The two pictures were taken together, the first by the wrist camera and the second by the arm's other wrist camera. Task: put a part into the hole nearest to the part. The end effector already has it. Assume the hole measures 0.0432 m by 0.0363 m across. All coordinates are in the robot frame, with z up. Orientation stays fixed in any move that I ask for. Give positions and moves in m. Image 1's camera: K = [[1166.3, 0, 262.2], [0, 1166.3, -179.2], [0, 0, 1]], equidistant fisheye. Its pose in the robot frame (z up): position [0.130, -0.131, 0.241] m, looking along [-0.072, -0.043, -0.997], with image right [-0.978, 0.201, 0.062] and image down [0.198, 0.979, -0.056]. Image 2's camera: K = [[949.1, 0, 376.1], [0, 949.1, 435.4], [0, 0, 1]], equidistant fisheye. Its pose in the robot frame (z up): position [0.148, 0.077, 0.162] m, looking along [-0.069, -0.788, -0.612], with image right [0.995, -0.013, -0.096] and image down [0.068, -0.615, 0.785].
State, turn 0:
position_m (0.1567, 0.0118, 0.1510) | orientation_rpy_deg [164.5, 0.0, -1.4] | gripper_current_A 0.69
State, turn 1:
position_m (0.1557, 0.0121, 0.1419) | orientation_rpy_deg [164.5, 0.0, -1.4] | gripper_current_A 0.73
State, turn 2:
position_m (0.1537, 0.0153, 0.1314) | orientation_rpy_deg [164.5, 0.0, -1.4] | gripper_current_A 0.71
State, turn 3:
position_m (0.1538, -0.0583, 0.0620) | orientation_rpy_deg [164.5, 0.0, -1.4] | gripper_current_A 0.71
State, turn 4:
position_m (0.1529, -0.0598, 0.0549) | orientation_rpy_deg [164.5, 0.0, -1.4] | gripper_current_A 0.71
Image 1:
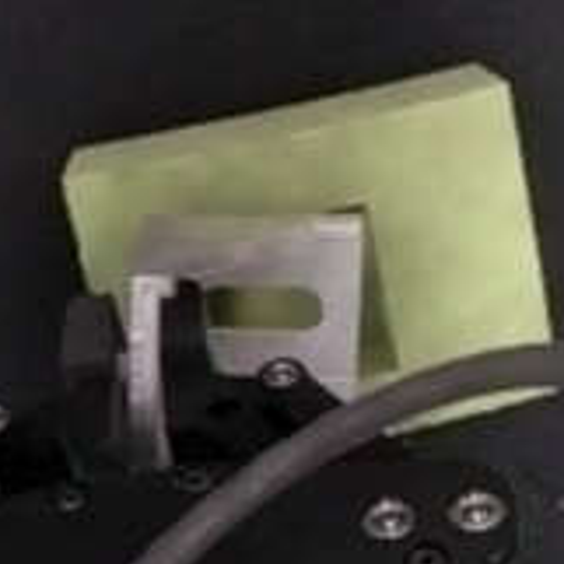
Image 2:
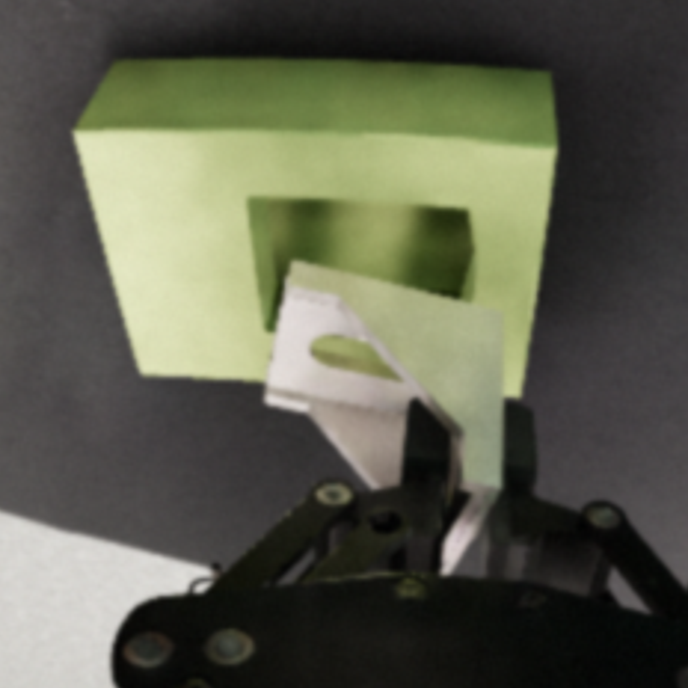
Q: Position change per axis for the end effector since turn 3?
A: (-0.0009, -0.0015, -0.0071)
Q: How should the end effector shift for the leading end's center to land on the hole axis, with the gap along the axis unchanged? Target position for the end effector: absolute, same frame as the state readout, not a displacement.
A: (0.1484, -0.0524, 0.0549)
